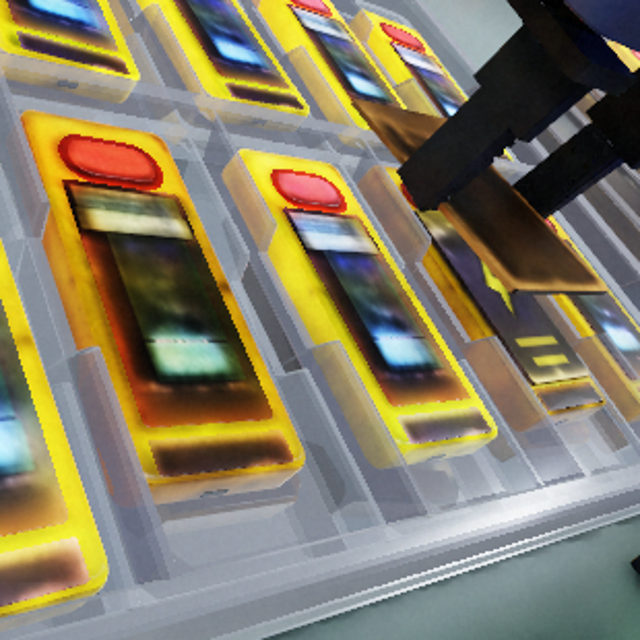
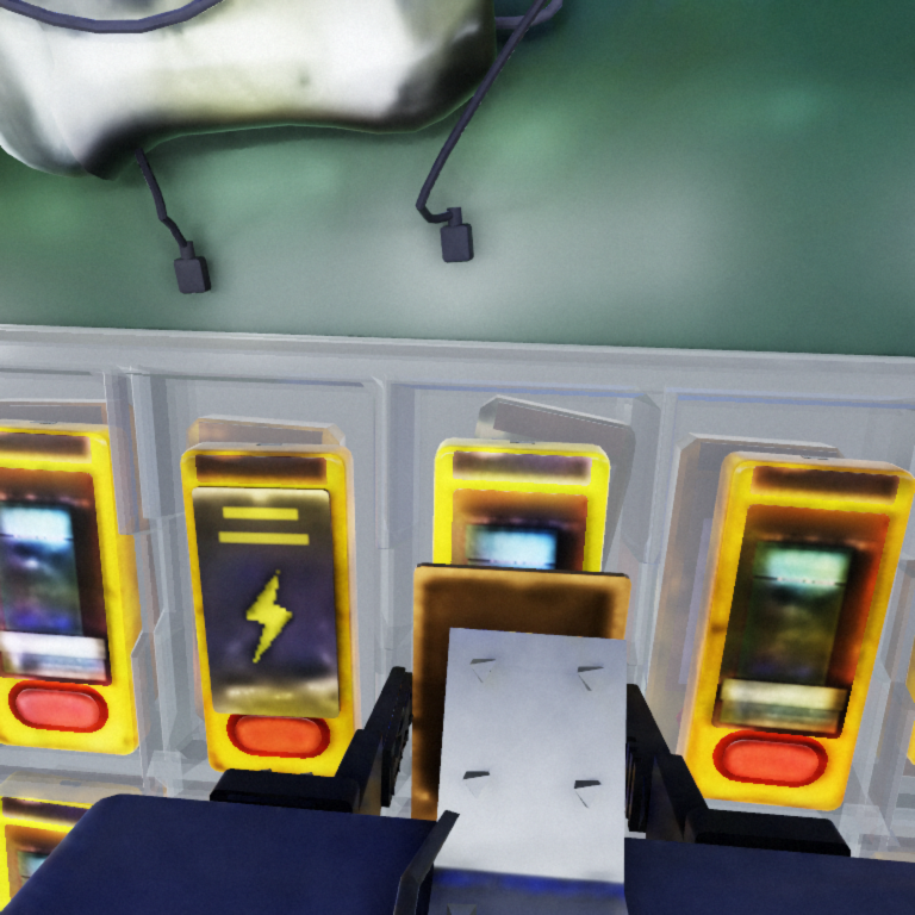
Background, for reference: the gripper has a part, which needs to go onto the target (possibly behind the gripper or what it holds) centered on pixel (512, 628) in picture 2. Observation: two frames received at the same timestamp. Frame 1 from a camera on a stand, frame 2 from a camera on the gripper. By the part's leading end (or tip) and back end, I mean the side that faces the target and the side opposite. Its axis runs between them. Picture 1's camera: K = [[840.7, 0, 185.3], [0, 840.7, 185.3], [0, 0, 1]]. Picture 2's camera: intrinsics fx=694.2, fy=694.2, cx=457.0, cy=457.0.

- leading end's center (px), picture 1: (473, 195)
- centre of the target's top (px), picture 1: (363, 281)
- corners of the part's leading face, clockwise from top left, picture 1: (349, 102), (445, 122), (606, 295), (510, 294)
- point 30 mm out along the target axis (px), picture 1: (417, 230)
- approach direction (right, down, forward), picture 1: [-0.52, 0.66, 0.55]
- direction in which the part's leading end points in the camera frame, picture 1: [-0.46, 0.73, 0.50]
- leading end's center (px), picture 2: (512, 707)
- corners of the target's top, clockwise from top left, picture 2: (434, 445), (611, 453), (582, 790), (427, 778)
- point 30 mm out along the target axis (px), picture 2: (513, 674)
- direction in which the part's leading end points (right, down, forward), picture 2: [0.05, -0.34, 0.94]
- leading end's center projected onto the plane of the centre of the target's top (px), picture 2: (512, 617)
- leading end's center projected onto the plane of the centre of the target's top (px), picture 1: (369, 290)
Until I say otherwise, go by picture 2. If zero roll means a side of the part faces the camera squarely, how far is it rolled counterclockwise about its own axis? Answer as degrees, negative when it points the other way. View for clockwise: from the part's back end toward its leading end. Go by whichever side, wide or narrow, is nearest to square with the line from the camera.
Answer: -5
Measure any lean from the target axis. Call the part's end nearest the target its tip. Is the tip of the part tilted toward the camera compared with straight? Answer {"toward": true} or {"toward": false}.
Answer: {"toward": true}
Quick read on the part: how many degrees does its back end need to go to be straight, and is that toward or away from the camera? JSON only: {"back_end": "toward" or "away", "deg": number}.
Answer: {"back_end": "toward", "deg": 6}
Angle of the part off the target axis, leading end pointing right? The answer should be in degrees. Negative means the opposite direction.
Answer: -1
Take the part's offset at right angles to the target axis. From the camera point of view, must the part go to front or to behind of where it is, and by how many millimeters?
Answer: To behind, 4.2 mm
